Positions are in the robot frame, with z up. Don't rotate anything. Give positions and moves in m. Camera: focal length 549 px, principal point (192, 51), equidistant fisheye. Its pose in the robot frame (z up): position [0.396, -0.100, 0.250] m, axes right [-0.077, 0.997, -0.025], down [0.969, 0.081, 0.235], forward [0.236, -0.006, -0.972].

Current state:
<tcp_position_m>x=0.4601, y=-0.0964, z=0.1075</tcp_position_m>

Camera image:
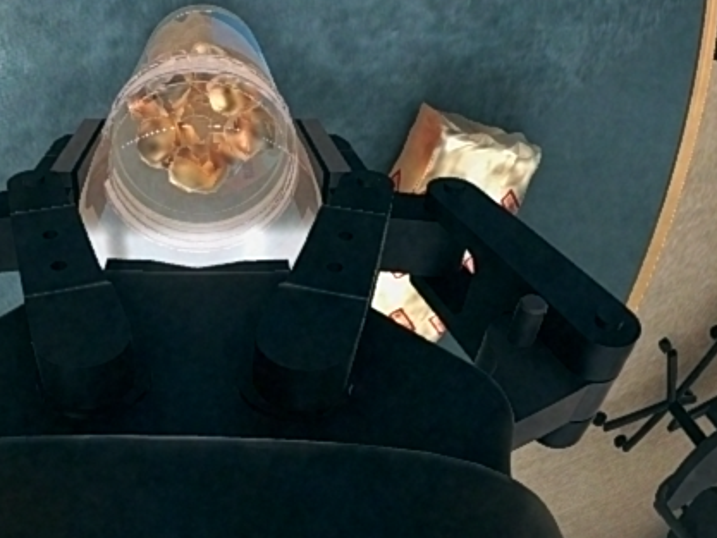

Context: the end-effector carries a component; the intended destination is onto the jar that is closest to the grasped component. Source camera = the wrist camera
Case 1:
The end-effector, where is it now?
x=0.4601, y=-0.0964, z=0.1075

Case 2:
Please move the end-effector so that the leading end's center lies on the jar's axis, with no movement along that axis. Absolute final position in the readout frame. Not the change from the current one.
x=0.4598, y=-0.0971, z=0.1075

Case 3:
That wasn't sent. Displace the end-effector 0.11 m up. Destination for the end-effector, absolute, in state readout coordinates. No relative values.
x=0.4601, y=-0.0964, z=0.2175
